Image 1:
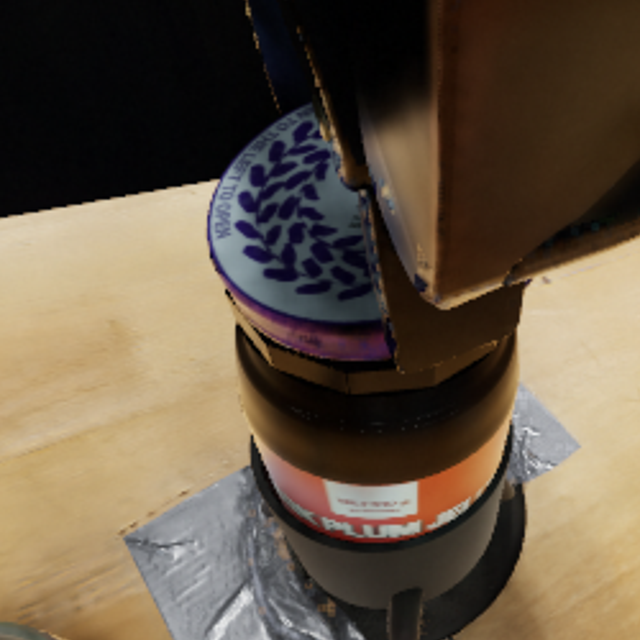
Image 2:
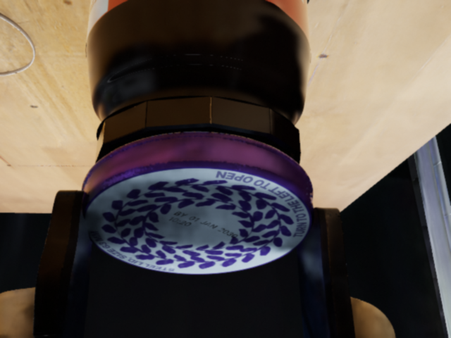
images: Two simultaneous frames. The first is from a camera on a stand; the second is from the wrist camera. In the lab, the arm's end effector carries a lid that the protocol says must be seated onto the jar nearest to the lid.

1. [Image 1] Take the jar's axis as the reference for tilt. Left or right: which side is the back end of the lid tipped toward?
Left
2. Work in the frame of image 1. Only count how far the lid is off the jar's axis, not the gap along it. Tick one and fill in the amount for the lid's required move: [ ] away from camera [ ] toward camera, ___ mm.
Toward camera, 1.0 mm
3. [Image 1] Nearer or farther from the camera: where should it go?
nearer
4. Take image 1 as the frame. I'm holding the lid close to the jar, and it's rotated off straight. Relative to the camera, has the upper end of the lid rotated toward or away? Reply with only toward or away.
toward
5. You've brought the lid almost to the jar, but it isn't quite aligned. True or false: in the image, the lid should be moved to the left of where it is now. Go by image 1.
True
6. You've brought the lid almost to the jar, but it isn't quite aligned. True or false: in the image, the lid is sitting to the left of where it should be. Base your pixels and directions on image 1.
False
